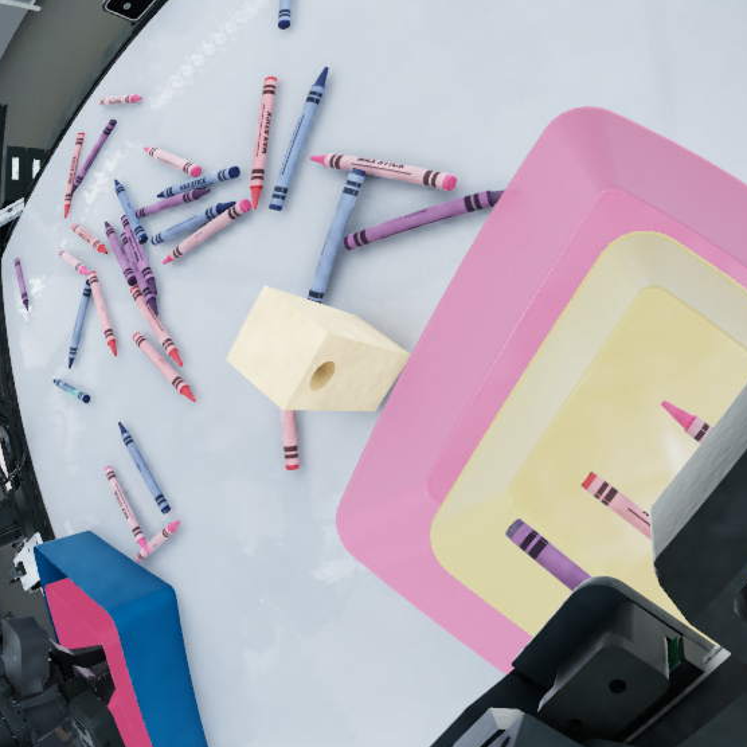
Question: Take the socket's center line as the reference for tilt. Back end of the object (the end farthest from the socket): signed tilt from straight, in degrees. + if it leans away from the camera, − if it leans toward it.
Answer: -4°
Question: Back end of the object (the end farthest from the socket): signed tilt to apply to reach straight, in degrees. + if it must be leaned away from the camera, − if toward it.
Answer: 4°
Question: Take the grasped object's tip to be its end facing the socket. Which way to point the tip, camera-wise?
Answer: Toward the camera.
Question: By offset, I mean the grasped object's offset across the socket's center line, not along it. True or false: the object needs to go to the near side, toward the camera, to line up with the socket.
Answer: True
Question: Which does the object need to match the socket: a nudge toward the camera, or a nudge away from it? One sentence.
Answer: It needs a nudge toward the camera.
